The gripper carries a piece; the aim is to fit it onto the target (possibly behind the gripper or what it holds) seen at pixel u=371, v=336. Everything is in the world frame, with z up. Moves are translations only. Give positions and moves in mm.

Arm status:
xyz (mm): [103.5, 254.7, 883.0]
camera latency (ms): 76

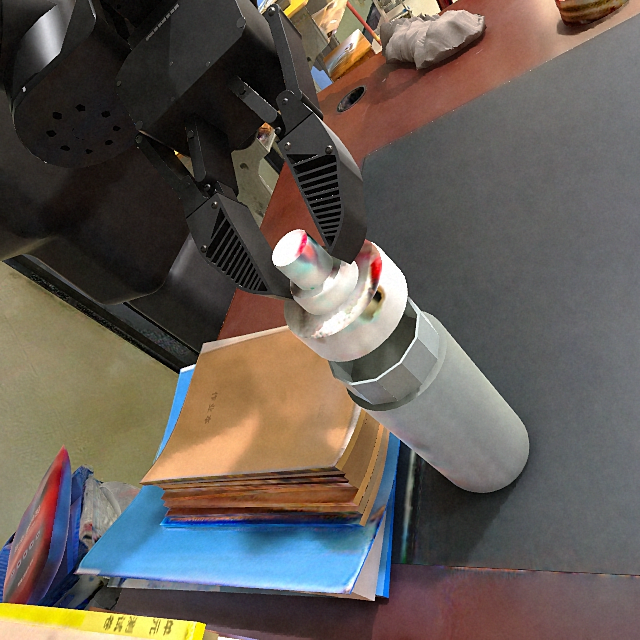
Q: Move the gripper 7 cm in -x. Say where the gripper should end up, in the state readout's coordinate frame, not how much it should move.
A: [33.5, 254.7, 883.0]
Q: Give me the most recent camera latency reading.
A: 76 ms
